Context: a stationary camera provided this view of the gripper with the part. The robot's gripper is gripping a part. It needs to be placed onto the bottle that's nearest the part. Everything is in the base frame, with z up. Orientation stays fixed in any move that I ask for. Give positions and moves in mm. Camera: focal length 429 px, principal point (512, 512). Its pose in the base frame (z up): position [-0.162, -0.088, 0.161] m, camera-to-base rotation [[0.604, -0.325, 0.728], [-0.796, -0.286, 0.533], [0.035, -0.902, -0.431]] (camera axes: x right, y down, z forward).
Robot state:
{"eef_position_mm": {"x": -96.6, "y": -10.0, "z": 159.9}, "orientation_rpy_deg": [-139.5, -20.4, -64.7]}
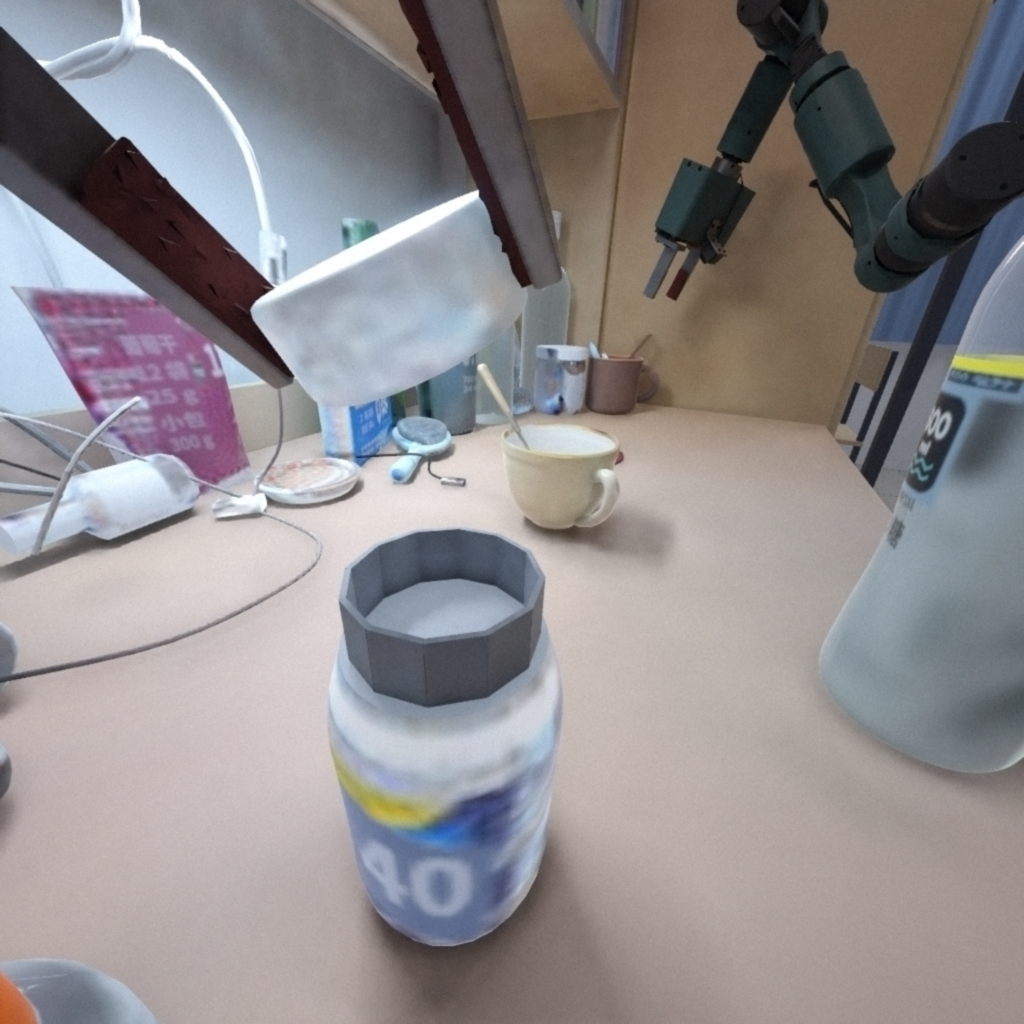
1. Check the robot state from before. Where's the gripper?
{"x": -96.6, "y": -10.0, "z": 159.9}

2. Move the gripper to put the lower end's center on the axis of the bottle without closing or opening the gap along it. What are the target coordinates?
{"x": -108.1, "y": -27.1, "z": 159.9}
